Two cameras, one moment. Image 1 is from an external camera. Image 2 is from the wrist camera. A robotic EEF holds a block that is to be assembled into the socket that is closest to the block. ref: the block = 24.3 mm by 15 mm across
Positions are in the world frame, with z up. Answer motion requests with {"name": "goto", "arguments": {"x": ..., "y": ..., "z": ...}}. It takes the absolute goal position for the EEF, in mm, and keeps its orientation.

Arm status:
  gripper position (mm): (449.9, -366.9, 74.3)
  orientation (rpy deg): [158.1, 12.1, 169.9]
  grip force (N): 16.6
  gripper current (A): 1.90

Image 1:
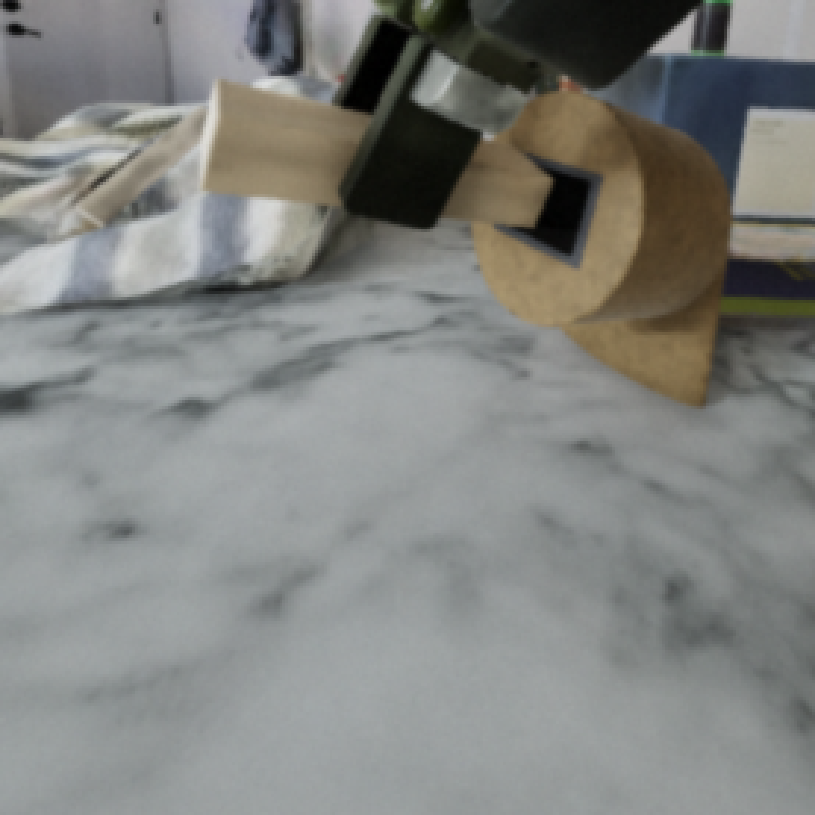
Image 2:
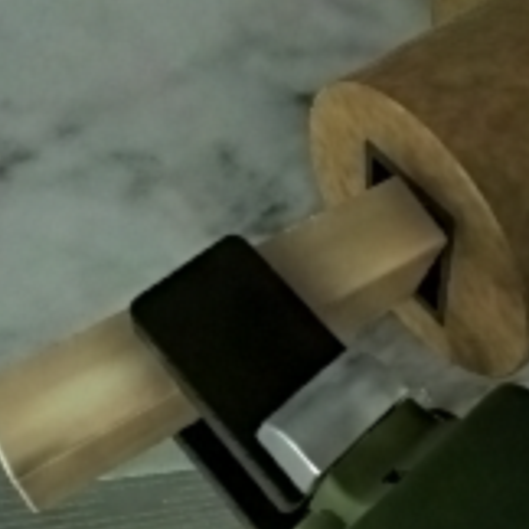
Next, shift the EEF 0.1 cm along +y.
{"name": "goto", "arguments": {"x": 449.9, "y": -365.9, "z": 74.3}}
